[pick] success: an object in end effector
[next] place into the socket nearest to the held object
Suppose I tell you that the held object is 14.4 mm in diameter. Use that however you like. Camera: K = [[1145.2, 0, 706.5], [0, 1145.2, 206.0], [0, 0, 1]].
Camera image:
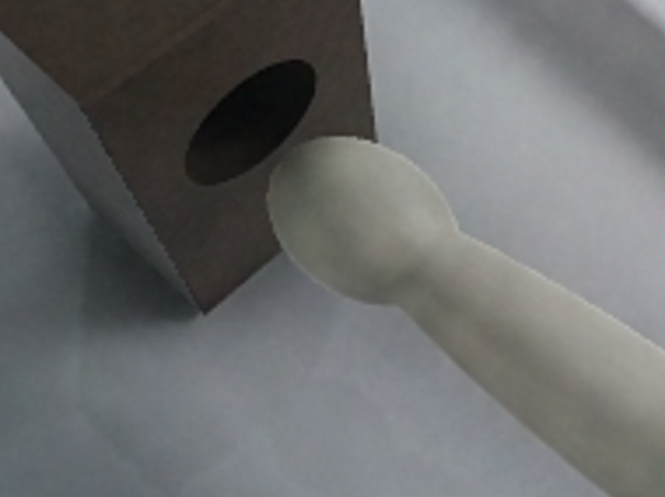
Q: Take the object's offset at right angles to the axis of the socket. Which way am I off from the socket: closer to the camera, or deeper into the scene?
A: Deeper into the scene.

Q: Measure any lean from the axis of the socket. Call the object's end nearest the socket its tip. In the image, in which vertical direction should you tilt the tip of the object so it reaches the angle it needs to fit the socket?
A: Up

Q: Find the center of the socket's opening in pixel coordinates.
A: (253, 123)

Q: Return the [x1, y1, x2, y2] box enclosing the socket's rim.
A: [184, 60, 316, 185]

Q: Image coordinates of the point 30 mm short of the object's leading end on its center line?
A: (533, 346)

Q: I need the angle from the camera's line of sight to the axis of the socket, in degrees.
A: 65°

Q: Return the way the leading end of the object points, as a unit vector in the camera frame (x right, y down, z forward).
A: [-0.81, -0.58, 0.07]

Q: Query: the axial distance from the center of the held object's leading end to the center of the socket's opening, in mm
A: 4.0 mm

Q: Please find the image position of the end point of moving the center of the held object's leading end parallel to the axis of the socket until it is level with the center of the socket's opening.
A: (255, 136)

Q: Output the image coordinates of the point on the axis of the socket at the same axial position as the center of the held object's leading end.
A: (283, 150)
